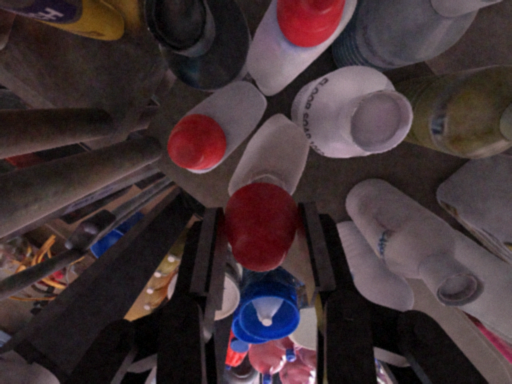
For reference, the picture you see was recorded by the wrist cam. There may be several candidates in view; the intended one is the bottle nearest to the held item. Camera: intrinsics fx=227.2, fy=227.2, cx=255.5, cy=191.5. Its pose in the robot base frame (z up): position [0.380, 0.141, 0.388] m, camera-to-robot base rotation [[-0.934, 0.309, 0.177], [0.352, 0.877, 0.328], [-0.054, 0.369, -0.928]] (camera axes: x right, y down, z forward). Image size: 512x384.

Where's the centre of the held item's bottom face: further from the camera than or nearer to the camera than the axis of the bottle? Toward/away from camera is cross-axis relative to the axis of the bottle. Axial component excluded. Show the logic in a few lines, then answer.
Leading end at (261, 216), bottle at (265, 194)
Gap along the axis ≈ 40.0 mm
Pushed straight on, it lands at (263, 187)
Its miss has a component of 7.5 px nearer to the camera
Scale that way ≈ 1.44 px/mm
Offset = 7.5 / 1.44 = 5.2 mm
=> Nearer

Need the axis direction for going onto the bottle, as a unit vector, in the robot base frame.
[0.00, 0.00, -1.00]

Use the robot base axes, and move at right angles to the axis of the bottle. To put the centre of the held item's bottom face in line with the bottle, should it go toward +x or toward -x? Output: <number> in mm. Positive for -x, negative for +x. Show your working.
Move to the right ≈ 1.8 mm, along [-0.92, 0.38, 0.00]
Move further from the camera ≈ 5.2 mm, along [0.38, 0.92, 0.00]
x: 1.8 × -0.92 + 5.2 × 0.38 = 0.3 mm
=> -0.3

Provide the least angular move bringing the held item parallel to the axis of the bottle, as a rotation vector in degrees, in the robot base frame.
[0, 0, 0]

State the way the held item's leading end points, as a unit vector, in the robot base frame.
[0.01, 0.00, -1.00]

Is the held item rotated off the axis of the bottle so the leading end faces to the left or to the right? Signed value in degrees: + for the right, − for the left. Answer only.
0

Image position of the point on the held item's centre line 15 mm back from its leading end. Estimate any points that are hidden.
(260, 232)

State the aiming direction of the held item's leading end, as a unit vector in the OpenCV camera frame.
[0.05, -0.37, 0.93]

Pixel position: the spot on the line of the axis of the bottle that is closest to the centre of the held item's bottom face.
(264, 225)
